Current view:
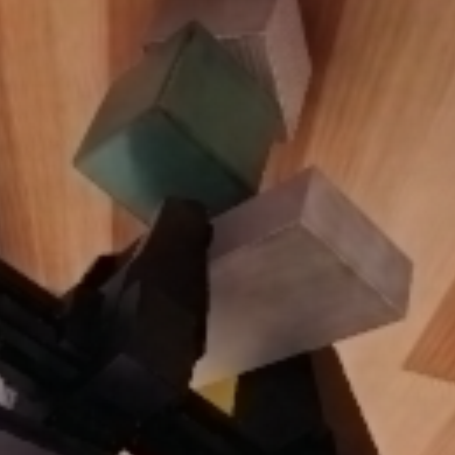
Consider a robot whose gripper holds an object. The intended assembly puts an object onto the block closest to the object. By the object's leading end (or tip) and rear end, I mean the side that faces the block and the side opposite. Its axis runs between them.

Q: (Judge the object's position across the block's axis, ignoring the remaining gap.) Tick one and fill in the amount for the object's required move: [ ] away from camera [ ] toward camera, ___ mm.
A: Toward camera, 15 mm
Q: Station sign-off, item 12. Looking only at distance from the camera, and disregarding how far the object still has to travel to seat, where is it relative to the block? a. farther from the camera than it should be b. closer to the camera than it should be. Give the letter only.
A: a
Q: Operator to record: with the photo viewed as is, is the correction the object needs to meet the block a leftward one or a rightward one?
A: Leftward
